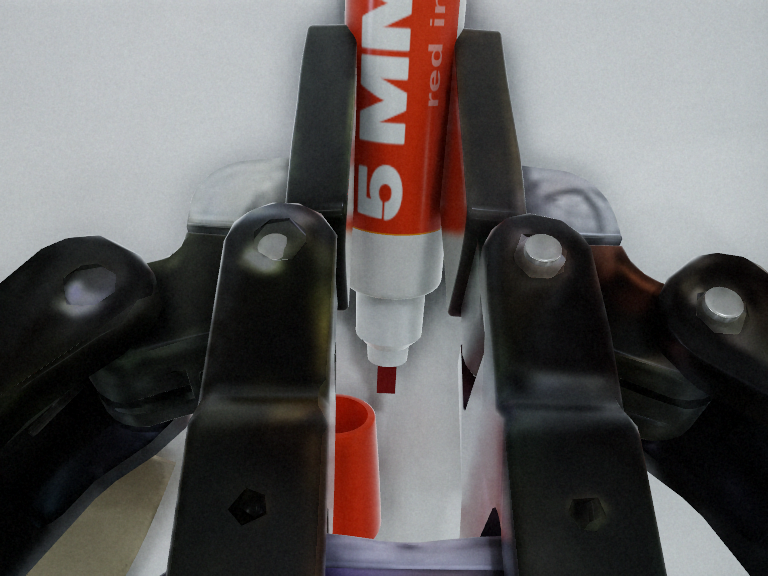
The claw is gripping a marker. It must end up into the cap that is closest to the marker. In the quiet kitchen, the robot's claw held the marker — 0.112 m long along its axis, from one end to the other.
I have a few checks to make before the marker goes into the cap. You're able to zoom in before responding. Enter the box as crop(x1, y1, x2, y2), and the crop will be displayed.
crop(220, 230, 530, 540)
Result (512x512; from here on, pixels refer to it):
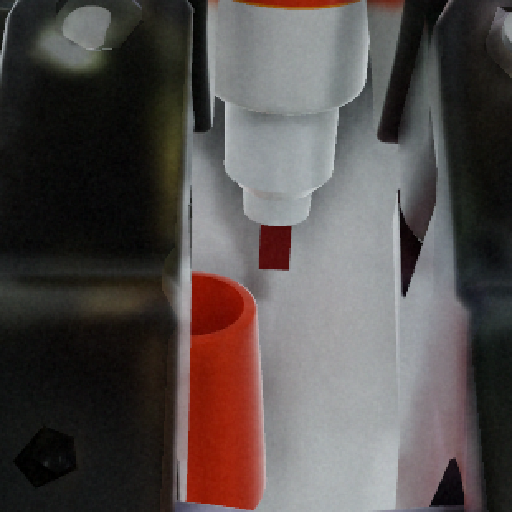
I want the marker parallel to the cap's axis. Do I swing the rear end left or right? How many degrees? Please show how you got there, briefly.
Leading end at (273, 262)
20 mm back along its center line: (282, 87)
If it were straight, that would be at (281, 87)
The difference has a component of 1.3 px right
At about 10.03 px/mm, that's 1.3 / 10.03 = 0.1 mm
Its rear end leans asin(0.1 / 20) = 0° that way
Final answer: 0°
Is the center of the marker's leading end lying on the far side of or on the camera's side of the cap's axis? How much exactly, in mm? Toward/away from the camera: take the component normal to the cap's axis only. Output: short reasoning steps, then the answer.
Leading end at (273, 262), cap at (187, 304)
Gap along the axis ≈ 4.3 mm
Pushed straight in, it lands at (272, 297)
Its miss has a component of 8.7 px away from the camera
Scale that way ≈ 5.01 px/mm
Offset = 8.7 / 5.01 = 1.7 mm
Final answer: far side, 1.7 mm
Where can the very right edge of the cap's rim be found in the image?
(244, 305)
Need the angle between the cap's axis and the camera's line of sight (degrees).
58°
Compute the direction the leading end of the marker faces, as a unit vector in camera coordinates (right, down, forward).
[-0.04, 0.92, 0.39]
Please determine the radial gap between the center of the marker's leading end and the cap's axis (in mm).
9.2 mm
